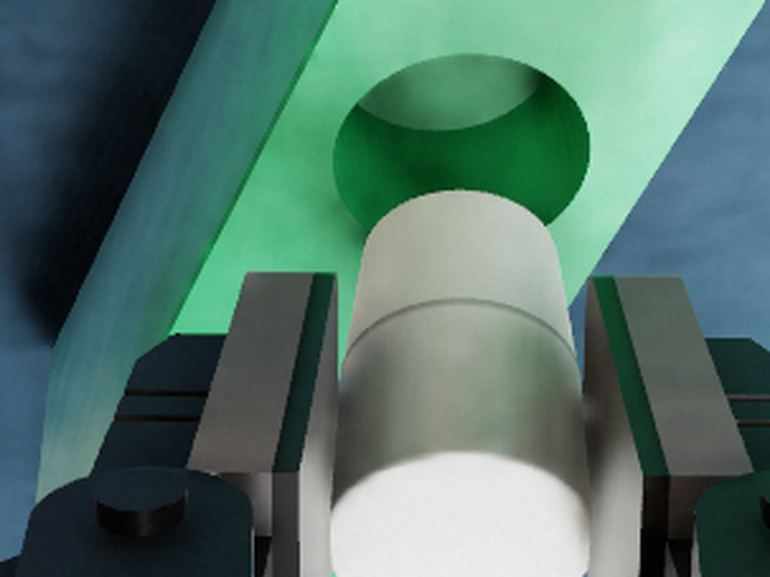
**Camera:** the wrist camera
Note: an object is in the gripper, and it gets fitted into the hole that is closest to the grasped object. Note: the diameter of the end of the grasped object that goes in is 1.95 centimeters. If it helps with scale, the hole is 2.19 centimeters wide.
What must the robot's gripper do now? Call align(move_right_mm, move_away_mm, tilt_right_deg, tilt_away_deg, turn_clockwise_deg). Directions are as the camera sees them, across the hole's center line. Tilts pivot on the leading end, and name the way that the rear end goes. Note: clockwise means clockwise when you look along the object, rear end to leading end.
align(1.4, -8.0, 5, -2, 0)

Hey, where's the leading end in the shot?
(460, 259)

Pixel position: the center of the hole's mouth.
(462, 159)

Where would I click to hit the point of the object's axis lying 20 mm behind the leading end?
(460, 441)

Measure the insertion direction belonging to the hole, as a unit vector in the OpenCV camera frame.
[-0.10, -0.58, 0.81]

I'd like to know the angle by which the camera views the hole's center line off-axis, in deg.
39

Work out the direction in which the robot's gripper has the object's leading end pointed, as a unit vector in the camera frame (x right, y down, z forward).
[-0.01, -0.62, 0.79]

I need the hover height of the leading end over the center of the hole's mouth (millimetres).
4

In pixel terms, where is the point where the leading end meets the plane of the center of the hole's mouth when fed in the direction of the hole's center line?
(456, 231)

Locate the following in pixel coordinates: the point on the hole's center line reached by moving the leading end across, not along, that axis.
(466, 186)
